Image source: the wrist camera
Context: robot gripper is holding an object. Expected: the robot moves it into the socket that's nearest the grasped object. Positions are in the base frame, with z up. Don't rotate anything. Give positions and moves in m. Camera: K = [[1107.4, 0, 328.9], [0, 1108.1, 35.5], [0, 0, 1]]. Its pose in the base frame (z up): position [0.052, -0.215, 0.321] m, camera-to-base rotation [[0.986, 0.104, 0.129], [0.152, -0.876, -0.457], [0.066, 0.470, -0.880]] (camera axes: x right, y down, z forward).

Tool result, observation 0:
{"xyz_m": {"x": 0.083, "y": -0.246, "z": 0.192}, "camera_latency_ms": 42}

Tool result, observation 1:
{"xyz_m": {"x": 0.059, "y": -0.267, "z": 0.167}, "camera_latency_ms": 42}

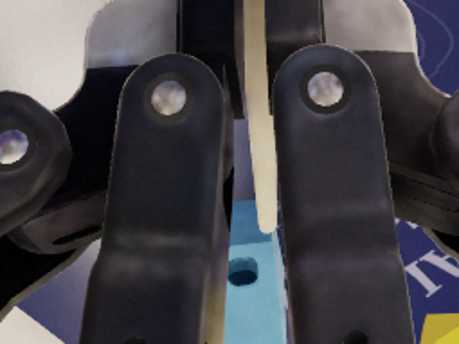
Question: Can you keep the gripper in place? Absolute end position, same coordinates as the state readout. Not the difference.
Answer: {"x": 0.059, "y": -0.267, "z": 0.167}

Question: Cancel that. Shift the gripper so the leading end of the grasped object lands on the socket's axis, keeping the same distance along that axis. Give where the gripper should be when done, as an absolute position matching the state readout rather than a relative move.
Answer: {"x": 0.052, "y": -0.269, "z": 0.168}

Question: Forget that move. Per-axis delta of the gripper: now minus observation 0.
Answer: {"x": -0.024, "y": -0.021, "z": -0.025}
